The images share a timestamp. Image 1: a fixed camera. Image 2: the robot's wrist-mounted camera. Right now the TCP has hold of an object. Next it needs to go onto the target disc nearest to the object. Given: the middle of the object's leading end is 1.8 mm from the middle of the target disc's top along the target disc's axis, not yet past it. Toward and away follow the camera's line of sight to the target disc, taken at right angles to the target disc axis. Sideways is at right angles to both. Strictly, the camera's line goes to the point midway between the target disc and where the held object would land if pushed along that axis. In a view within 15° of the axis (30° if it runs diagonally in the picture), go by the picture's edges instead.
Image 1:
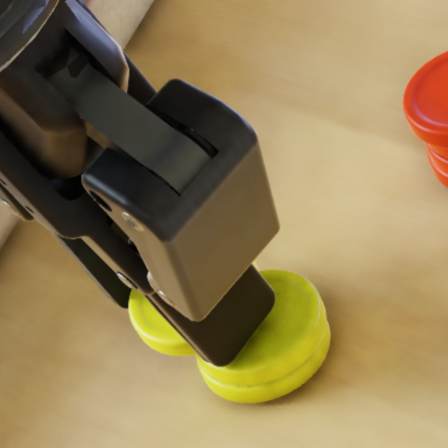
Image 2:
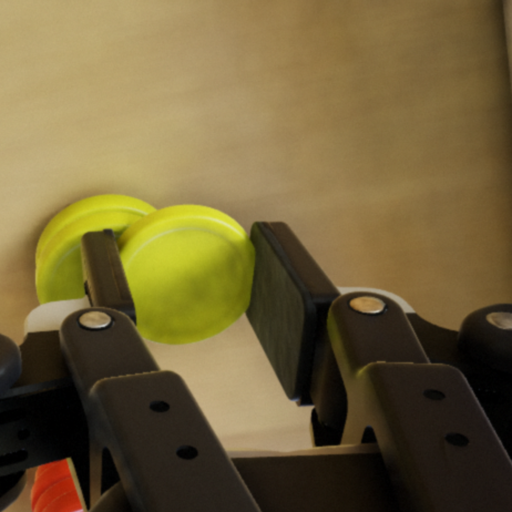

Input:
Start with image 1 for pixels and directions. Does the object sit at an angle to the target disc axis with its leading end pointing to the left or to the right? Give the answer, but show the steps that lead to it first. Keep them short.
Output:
Leading end at (199, 301)
10 mm back along its center line: (182, 276)
If it were straight, that would be at (184, 272)
The difference has a component of 3.6 px to the left
At about 4.34 px/mm, that's 3.6 / 4.34 = 0.8 mm
Its tail end leans asin(0.8 / 10) = 5° that way, so its leading end points to the right
So: Right
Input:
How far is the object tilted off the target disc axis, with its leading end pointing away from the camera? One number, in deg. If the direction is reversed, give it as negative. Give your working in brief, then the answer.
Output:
If it were straight, the object would be seen about 48° from end-on
It's seen about 44° from end-on
Its tail end leans 48 - 44 = 4° nearer to the camera, so its leading end points further from the camera
So: 4
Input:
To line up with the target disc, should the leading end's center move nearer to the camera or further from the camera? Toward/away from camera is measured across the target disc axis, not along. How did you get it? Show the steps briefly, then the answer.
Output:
Image 1: leading end at (199, 301), target disc at (254, 318)
Image 2: leading end at (179, 270), target disc at (109, 286)
Let g be the gap along the axis, d the offset away from image 1's camera, and s the offset to the right in image 1
s ≈ -9.7 mm
In image 1 it looks 9.3 mm out along the axis: 0.73 g + 0.68 d + 0.01 s = 9.3
In image 2 it looks 15.2 mm across the axis (right is positive): 0.83 d - 0.56 s = 15.2
Solving: g = 1.9 mm, d = 11.8 mm
So: Nearer
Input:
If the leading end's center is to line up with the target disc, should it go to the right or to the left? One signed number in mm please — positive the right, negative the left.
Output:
9.7
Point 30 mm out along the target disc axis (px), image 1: (211, 230)
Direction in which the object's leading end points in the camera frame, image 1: [0.33, 0.61, 0.72]
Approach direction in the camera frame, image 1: [0.29, 0.69, 0.67]
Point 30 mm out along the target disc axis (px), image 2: (129, 380)
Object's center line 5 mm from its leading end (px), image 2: (183, 282)
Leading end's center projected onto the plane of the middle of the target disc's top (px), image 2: (177, 266)
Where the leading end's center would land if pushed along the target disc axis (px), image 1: (201, 306)
